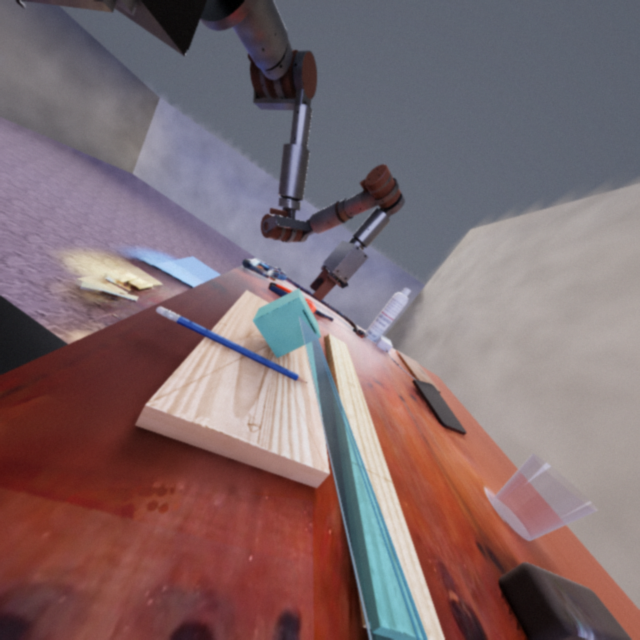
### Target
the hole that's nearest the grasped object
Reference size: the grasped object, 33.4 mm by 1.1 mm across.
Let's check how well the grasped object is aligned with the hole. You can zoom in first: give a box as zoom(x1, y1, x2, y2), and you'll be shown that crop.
zoom(250, 300, 350, 400)
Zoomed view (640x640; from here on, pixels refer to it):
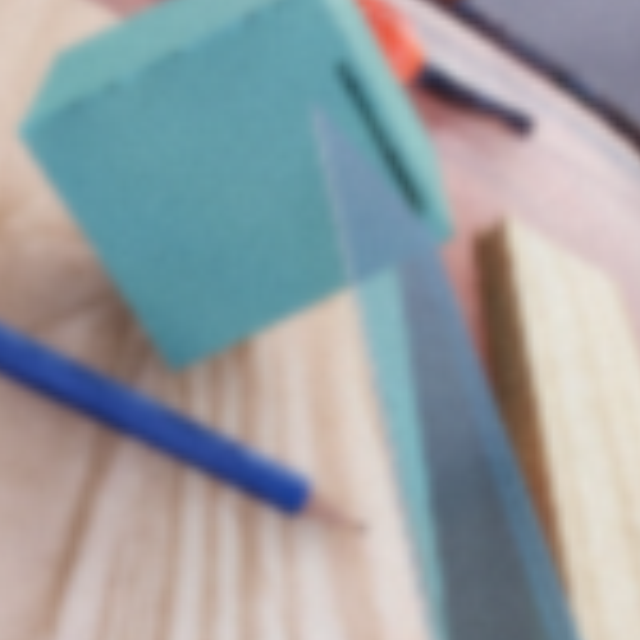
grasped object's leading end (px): (372, 170)
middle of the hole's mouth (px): (381, 139)
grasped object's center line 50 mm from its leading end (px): (411, 300)
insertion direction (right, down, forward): [-0.09, -0.36, 0.93]
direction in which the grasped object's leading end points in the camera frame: [-0.16, -0.34, 0.93]

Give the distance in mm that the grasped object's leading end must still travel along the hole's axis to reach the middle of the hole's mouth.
Hard to tell from this far: probably 0 to 25 mm. A closer look would settle it.
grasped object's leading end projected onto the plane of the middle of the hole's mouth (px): (369, 139)
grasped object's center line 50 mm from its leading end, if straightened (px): (387, 305)
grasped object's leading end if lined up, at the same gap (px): (385, 170)

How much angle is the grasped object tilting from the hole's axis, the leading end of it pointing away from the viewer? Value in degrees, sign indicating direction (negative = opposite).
0

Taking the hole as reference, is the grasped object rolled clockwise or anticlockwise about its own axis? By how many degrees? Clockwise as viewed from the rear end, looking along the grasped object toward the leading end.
anticlockwise, 12 degrees

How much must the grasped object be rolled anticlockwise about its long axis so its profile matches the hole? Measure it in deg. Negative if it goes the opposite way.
-12

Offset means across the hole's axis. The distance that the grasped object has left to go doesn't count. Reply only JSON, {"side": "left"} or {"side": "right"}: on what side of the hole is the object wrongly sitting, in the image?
{"side": "left"}
